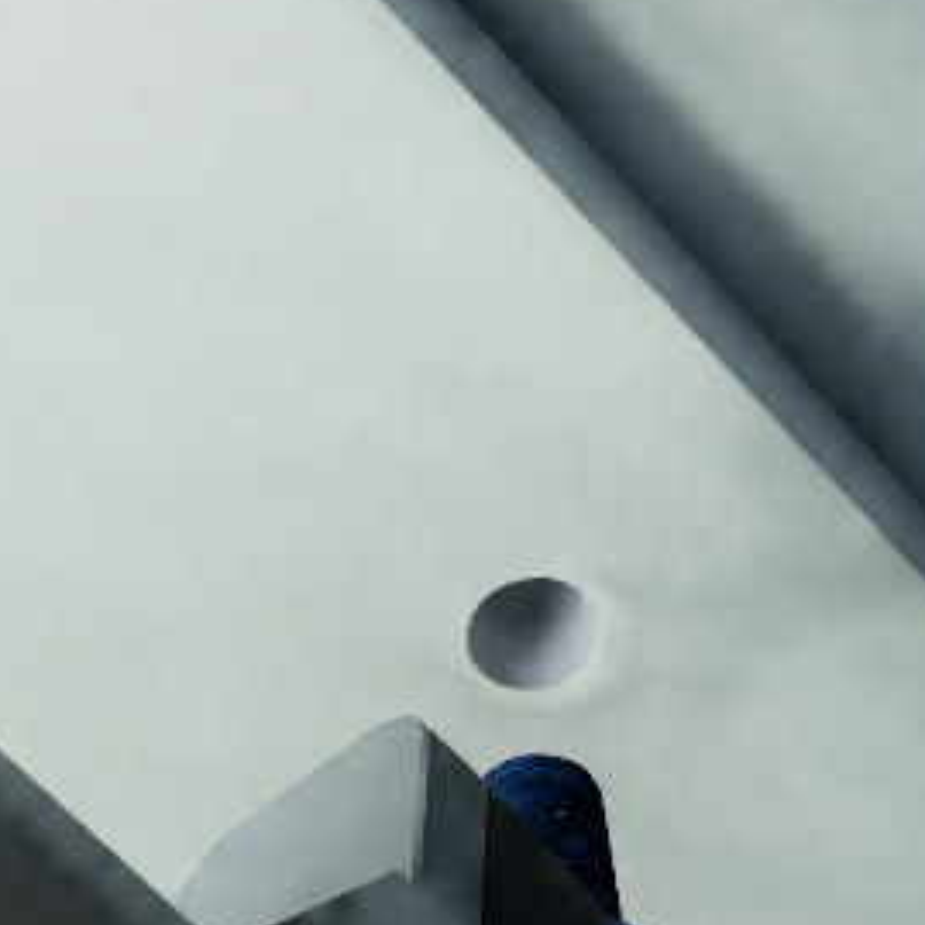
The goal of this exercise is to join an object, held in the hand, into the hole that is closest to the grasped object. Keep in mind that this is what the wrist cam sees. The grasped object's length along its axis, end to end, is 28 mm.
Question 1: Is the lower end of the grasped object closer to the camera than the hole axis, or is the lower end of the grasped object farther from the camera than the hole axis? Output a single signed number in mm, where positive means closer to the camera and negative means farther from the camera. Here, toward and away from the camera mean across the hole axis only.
+8.5

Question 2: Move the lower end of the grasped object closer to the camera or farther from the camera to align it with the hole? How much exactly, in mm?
Farther, 8.5 mm

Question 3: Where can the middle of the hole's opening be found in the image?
[534, 635]

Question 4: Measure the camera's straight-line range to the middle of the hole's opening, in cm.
23.8 cm

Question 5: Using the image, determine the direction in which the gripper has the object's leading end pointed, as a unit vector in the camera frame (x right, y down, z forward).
[-0.08, -0.57, 0.82]

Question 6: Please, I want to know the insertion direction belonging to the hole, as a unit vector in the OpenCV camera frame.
[-0.11, -0.63, 0.77]

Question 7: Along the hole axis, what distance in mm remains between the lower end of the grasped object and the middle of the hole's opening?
30.0 mm

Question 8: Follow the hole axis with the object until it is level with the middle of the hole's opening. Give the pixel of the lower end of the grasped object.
[489, 536]
